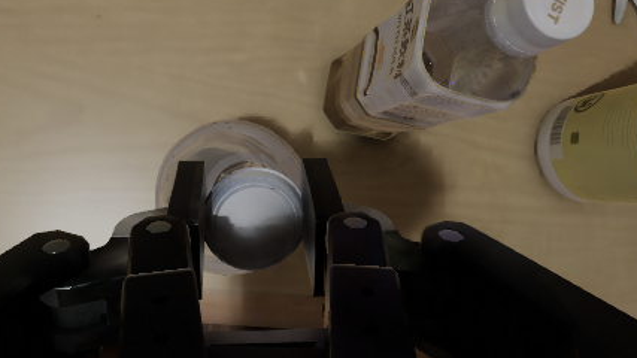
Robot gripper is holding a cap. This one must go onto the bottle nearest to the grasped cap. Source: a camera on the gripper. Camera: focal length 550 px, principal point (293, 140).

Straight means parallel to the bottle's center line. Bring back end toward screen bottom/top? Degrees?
Toward screen top, 5°
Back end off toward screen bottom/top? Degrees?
Toward screen bottom, 5°
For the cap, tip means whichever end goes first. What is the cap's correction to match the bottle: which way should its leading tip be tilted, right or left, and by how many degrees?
Left, 6 degrees
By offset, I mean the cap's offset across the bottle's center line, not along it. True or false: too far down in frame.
True
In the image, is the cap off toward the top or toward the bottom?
Bottom
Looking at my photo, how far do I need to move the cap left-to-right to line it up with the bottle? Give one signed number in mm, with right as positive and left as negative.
+2.4 mm
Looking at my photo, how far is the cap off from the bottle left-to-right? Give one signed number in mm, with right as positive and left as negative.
-2.4 mm
